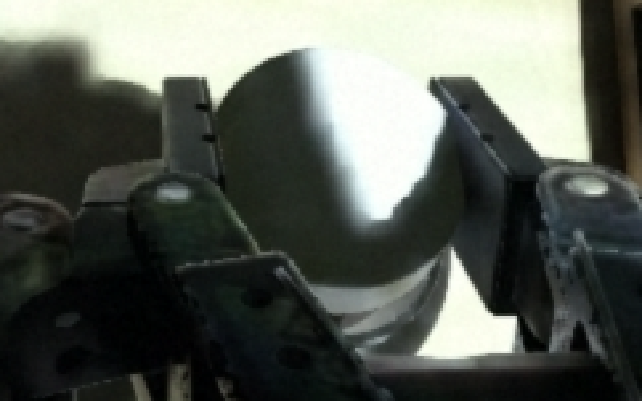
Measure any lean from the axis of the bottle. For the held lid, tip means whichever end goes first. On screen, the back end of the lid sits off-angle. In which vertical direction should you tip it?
Down
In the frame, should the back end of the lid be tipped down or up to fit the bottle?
down
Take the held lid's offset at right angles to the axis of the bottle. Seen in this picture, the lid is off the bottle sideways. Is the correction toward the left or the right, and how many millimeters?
Toward the right, 5 mm
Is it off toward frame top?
Yes
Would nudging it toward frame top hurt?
Yes
